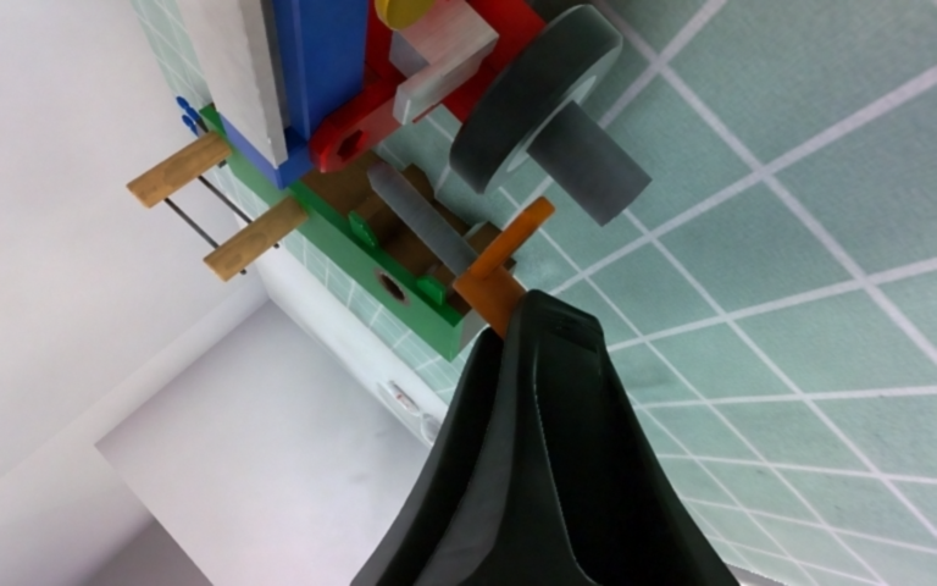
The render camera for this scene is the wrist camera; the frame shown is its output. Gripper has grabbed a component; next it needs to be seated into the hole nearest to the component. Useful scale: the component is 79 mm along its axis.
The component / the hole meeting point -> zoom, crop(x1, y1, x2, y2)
crop(310, 100, 460, 250)
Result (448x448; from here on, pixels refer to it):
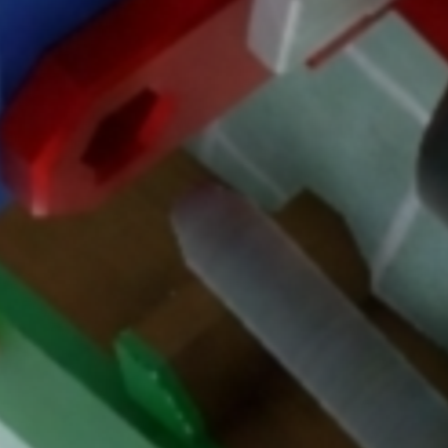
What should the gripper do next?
Shift the component 6.1 mm towards the camera. Then guide it straight in.
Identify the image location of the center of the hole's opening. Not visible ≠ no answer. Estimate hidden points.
[125, 135]
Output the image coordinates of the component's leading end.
[188, 198]
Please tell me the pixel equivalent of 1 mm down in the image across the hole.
11.9
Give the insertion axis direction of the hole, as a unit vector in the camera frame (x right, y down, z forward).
[-0.71, -0.71, 0.00]
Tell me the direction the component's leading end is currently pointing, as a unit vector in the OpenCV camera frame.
[-0.69, -0.72, 0.02]
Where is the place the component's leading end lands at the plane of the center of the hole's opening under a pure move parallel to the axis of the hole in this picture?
[144, 154]
